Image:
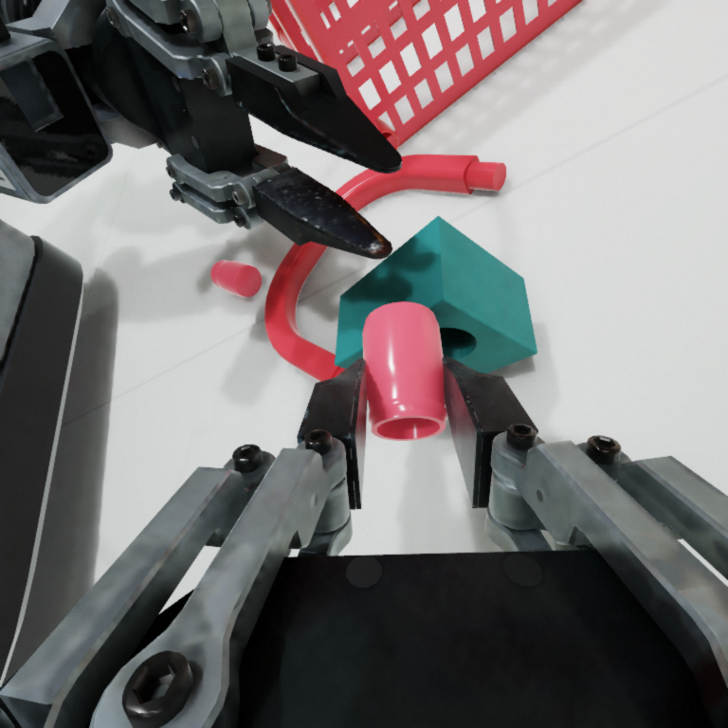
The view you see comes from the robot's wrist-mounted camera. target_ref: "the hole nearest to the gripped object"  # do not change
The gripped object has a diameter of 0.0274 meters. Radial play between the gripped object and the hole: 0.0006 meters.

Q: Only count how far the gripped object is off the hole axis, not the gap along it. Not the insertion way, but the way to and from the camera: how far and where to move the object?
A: 23 mm farther from the camera
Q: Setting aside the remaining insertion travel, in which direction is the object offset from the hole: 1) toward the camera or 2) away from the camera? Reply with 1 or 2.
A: 1
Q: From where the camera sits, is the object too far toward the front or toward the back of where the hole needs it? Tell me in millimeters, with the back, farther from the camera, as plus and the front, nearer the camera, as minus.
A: -23 mm
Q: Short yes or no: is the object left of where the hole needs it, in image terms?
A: Yes
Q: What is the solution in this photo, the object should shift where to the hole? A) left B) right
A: B
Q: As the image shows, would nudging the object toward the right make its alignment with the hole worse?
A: No
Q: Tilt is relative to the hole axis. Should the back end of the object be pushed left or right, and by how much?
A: Left, 4°
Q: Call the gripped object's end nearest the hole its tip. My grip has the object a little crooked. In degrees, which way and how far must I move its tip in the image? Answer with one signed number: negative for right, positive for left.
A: -4°
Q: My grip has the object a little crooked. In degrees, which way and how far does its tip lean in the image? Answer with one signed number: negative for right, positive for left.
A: 4°
